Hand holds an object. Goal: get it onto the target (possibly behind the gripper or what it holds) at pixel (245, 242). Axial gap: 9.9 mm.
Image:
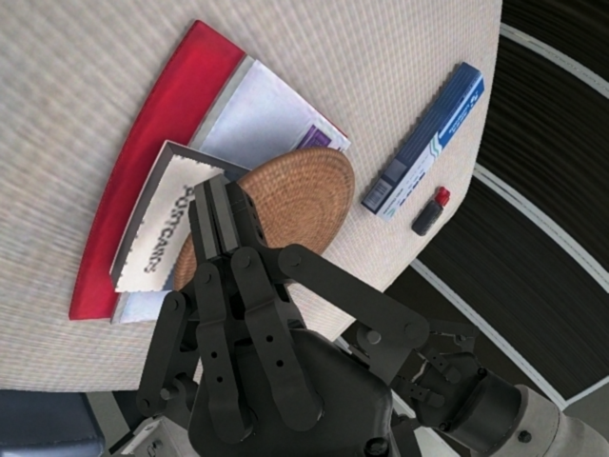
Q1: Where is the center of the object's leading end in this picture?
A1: (273, 241)

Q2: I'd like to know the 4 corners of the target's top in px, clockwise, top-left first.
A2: (174, 152), (337, 207), (280, 284), (114, 293)

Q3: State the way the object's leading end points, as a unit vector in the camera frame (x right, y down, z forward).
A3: [-0.65, -0.63, 0.42]

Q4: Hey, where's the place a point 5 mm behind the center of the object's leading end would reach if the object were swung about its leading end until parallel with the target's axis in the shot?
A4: (277, 246)

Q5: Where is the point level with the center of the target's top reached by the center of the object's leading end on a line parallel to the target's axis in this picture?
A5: (266, 233)

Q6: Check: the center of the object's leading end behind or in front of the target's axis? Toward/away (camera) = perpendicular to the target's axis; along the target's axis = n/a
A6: behind

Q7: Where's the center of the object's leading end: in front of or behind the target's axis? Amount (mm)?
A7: 8.8 mm behind

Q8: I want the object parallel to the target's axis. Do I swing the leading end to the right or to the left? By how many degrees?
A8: 1 deg right

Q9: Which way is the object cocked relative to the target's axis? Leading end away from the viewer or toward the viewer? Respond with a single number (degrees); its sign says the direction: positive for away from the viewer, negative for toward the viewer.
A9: -3

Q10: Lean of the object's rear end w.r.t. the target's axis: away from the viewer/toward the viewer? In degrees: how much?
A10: 3 deg away
